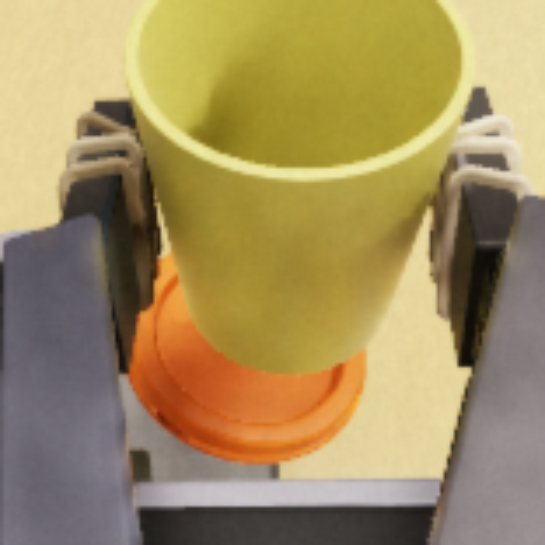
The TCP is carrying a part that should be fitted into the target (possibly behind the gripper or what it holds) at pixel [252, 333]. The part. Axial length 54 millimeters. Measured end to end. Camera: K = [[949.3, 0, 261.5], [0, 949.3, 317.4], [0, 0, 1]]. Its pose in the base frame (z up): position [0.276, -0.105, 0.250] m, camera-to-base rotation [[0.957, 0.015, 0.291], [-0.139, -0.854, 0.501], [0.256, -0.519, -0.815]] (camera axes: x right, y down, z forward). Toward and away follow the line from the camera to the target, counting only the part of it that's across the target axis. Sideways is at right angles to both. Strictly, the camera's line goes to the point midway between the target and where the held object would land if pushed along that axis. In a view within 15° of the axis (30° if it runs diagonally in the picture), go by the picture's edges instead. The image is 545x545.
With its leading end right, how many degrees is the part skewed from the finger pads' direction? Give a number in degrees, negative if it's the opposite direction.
-3
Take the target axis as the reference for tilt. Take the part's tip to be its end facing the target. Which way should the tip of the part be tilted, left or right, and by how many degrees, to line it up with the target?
Left, 14 degrees
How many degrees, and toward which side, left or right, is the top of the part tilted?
14 degrees, left
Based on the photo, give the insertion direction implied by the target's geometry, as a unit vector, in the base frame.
[0.00, 0.00, -1.00]
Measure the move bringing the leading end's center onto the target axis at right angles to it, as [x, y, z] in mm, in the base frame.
[1.2, 5.9, 0.0]
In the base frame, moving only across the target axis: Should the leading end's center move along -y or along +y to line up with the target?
+y
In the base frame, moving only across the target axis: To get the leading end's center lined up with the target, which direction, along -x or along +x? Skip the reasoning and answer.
+x
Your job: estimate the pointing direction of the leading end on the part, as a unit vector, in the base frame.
[0.25, -0.05, -0.97]
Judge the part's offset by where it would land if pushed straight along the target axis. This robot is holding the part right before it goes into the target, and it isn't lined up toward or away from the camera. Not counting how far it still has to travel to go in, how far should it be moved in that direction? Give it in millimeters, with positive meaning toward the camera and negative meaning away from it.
-6 mm
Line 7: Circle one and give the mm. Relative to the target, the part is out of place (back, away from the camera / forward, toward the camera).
Forward, toward the camera, 6 mm
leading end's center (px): (287, 287)
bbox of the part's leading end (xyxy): [184, 207, 390, 377]
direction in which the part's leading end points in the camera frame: [-0.01, 0.55, 0.84]
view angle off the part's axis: 35 degrees
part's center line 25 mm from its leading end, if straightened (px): (332, 198)
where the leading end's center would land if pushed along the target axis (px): (250, 359)
